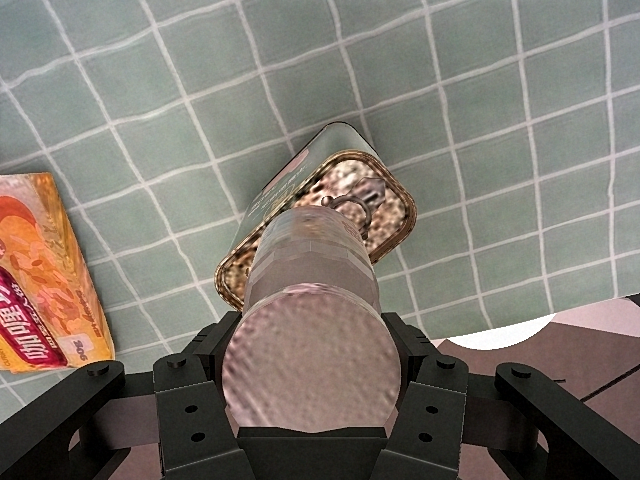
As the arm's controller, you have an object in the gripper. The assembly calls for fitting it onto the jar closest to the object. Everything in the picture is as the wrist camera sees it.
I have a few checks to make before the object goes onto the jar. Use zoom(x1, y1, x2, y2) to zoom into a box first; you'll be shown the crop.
zoom(210, 150, 540, 480)
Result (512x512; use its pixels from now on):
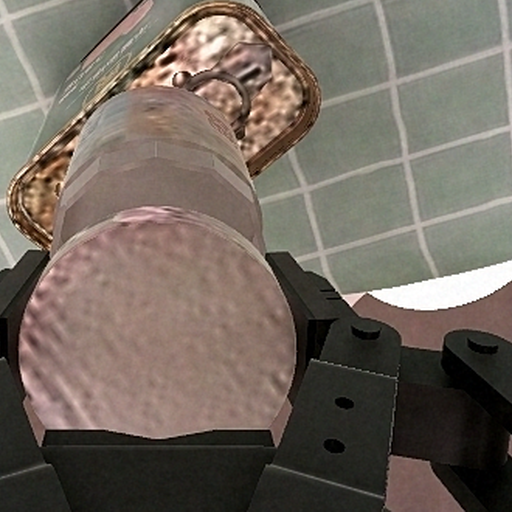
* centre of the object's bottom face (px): [158, 330]
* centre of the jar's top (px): [158, 253]
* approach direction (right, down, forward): [-0.02, -0.43, 0.90]
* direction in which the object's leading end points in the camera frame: [-0.02, -0.16, 0.99]
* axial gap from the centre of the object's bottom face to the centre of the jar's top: 14.1 mm
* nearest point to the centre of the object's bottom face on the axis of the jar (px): [158, 294]
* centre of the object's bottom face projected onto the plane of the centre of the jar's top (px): [157, 287]
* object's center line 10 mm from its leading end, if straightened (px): [158, 366]
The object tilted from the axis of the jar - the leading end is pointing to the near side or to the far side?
far side
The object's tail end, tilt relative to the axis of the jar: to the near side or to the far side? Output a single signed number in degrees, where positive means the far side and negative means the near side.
-16
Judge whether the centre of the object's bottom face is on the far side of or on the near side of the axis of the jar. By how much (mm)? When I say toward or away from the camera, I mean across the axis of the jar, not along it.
far side, 9.6 mm
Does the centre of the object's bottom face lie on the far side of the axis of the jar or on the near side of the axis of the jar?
far side
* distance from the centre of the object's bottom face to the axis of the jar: 9.6 mm
